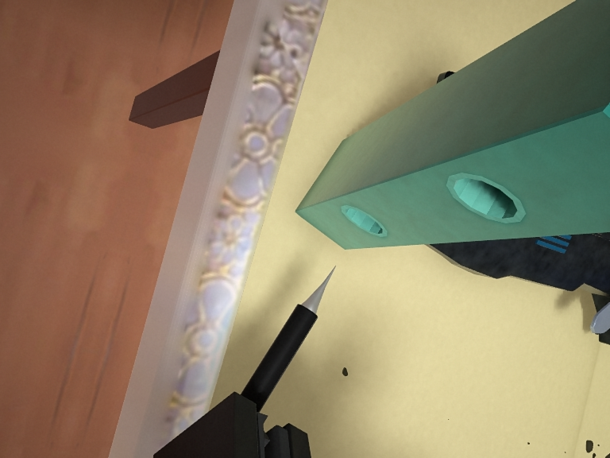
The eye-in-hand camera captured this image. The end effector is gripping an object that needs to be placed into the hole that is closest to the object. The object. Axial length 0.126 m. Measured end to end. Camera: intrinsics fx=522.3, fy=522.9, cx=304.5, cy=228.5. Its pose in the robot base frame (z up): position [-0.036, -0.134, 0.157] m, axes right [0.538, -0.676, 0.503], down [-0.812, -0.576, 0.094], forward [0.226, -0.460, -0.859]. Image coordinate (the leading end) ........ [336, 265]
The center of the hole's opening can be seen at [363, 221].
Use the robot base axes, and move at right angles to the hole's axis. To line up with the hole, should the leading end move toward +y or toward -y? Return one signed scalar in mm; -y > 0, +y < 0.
1.7
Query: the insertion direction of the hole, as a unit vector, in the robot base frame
[1.00, 0.00, 0.00]
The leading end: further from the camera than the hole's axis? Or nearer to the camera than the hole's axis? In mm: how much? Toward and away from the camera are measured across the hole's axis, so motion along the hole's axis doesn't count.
nearer, 3.1 mm
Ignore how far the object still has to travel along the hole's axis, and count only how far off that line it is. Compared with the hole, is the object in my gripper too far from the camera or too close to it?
It's too close to the camera.
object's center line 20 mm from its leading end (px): [295, 329]
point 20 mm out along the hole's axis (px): [325, 281]
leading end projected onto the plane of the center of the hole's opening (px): [365, 218]
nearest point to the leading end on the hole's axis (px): [334, 267]
